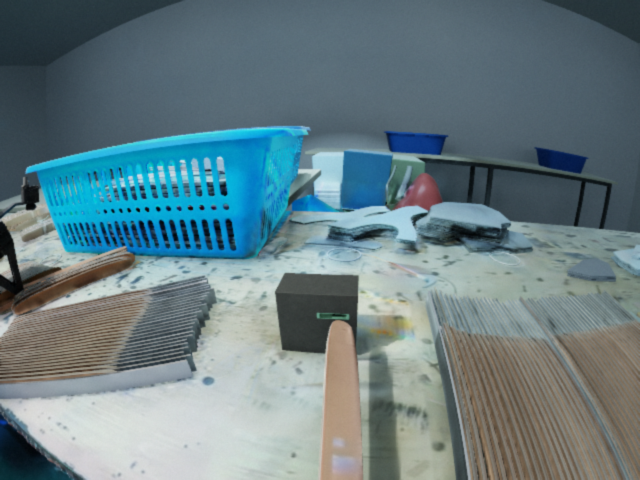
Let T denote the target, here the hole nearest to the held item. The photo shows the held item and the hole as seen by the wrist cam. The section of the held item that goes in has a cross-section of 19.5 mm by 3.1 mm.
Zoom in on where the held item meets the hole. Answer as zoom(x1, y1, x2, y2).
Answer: zoom(280, 290, 400, 410)
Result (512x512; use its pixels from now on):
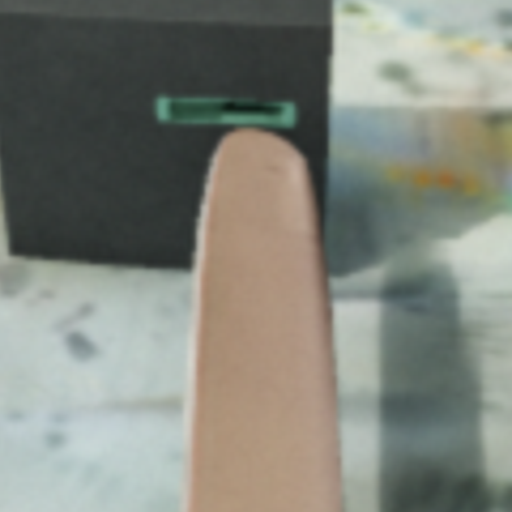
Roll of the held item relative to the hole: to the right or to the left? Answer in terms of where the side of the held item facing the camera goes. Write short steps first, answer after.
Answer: Across its leading end, its midline runs from [232, 130] to [289, 146]
Matched to the hole, that would run from [230, 138] to [292, 138]
So it's rolled about 21° to the right
Answer: right
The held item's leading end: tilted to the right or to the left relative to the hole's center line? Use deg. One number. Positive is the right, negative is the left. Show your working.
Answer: Leading end at [261, 138]
50 mm back along its center line: [264, 363]
If it were straight, that would be at [234, 345]
The difference has a component of 33.4 px to the right
At about 7.12 px/mm, that's 33.4 / 7.12 = 4.7 mm
Its back end leans asin(4.7 / 50) = 5° that way, so its leading end points to the left
Answer: -5
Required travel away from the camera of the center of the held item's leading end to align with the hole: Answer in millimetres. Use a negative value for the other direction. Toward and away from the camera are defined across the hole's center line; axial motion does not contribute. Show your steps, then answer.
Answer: Leading end at [261, 138], hole at [225, 112]
Gap along the axis ≈ 8.1 mm
Pushed straight in, it lands at [264, 111]
Its miss has a component of 5.9 px nearer to the camera
Scale that way ≈ 4.56 px/mm
Offset = 5.9 / 4.56 = 1.3 mm
Answer: +1.3
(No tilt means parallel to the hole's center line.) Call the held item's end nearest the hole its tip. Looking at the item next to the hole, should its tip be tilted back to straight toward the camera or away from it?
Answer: Its tip should be tilted back away from the camera.
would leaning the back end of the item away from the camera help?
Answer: no
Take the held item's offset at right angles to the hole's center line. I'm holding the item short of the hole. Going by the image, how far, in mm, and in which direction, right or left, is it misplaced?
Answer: 6.8 mm, right
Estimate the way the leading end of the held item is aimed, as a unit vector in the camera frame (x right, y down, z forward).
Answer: [0.05, -0.42, 0.91]
